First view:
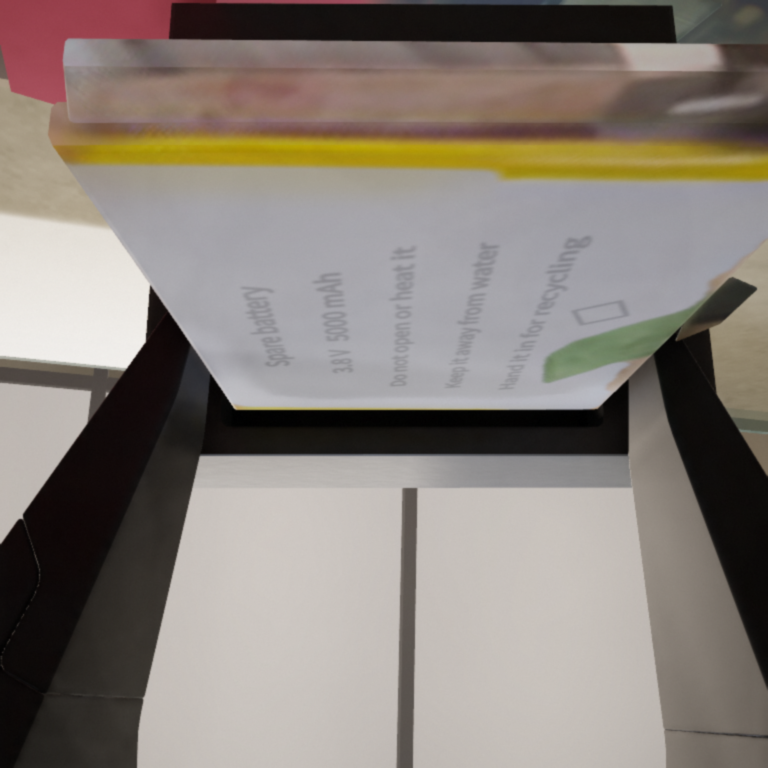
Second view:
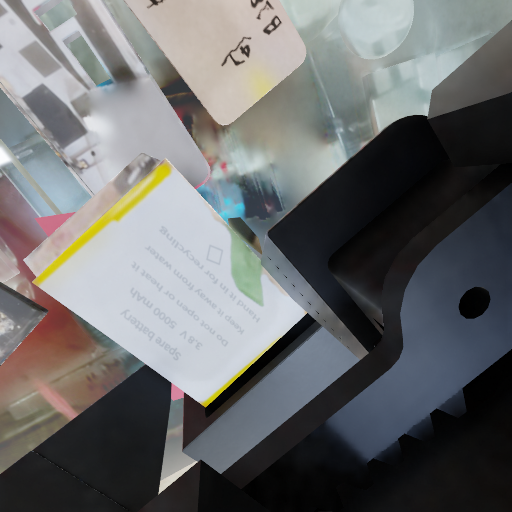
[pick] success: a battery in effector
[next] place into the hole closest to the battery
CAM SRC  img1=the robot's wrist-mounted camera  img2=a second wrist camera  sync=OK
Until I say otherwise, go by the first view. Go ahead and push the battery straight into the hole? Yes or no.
Yes. It's lined up and straight, so guide it straight in.
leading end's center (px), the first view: (415, 399)
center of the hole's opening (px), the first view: (412, 401)
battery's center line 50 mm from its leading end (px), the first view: (430, 284)
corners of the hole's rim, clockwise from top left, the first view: (222, 376), (600, 376), (604, 426), (219, 426)
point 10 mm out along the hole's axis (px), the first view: (415, 385)
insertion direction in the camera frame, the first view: [-0.01, 0.28, 0.96]
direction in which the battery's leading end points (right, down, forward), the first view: [0.00, 0.27, 0.96]
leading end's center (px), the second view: (256, 358)
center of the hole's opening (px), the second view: (260, 362)
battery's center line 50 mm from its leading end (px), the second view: (171, 283)
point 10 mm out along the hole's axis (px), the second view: (245, 349)
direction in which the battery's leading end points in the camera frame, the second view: [0.64, 0.69, 0.35]
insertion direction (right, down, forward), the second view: [0.63, 0.70, 0.34]
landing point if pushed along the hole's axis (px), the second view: (260, 362)
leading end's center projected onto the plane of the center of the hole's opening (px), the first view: (414, 403)
